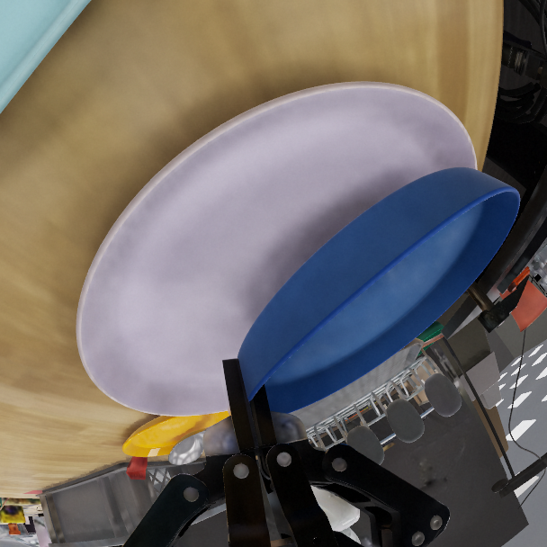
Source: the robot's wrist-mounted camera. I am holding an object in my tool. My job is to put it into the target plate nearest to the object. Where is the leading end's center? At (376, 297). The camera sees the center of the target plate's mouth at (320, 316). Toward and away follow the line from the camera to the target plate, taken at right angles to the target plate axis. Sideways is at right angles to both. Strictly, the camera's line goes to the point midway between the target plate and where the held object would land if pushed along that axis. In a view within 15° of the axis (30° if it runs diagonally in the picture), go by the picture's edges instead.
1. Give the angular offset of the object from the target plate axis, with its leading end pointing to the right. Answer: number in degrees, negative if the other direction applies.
-1
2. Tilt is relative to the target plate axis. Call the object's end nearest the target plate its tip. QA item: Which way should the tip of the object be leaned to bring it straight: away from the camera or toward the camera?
The tip should be leaned 3° away from the camera.
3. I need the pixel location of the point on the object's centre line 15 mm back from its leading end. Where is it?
(392, 318)
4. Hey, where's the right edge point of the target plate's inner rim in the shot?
(473, 194)
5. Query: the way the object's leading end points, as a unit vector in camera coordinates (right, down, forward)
[-0.44, -0.73, 0.52]
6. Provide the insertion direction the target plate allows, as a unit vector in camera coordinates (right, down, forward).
[-0.41, -0.73, 0.55]
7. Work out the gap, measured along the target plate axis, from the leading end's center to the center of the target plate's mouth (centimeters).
0.86
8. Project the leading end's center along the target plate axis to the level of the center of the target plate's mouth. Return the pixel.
(368, 286)
